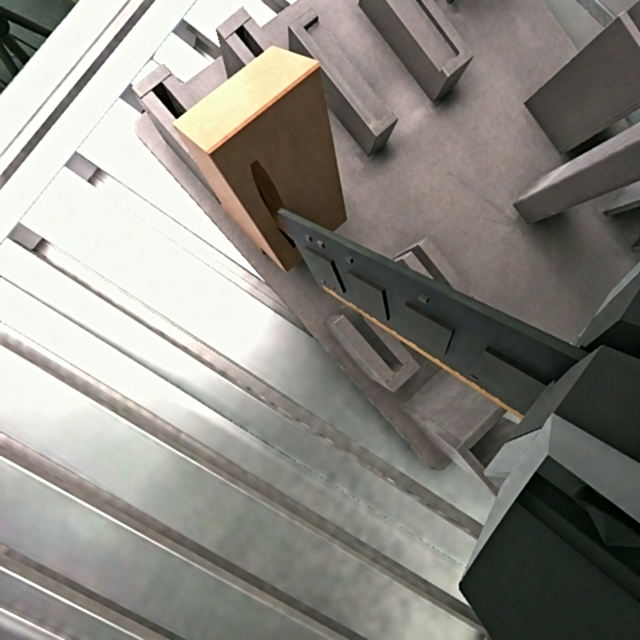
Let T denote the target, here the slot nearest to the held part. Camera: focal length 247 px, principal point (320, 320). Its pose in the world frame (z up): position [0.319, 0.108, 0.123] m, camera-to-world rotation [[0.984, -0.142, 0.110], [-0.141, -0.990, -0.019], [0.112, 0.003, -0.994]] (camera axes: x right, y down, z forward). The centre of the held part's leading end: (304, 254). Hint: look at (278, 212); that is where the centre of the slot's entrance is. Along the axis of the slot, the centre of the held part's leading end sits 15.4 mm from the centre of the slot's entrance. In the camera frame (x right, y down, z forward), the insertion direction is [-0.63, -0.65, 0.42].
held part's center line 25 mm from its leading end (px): (376, 296)
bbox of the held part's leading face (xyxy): [276, 207, 322, 286]
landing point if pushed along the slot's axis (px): (273, 226)

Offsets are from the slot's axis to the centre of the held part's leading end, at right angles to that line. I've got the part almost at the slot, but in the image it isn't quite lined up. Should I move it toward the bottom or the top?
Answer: top

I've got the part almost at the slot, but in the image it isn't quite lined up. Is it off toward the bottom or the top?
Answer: bottom

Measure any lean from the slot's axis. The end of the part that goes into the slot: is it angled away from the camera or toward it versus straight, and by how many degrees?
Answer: Away from the camera, 5.4°

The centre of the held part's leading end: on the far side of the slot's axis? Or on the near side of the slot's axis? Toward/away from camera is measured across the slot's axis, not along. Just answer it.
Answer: far side

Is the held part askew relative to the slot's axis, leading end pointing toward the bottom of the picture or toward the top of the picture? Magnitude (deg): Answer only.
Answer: down, 8.8°

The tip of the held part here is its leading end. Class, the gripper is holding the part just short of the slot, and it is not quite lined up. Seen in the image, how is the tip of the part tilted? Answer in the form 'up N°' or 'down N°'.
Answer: down 8.8°

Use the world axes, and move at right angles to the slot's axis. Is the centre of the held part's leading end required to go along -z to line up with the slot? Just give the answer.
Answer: no

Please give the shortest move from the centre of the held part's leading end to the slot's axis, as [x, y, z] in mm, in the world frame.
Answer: [2.3, 3.1, 2.3]

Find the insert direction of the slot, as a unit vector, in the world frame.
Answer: [-0.49, 0.73, -0.49]
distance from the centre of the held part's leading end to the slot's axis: 4.5 mm
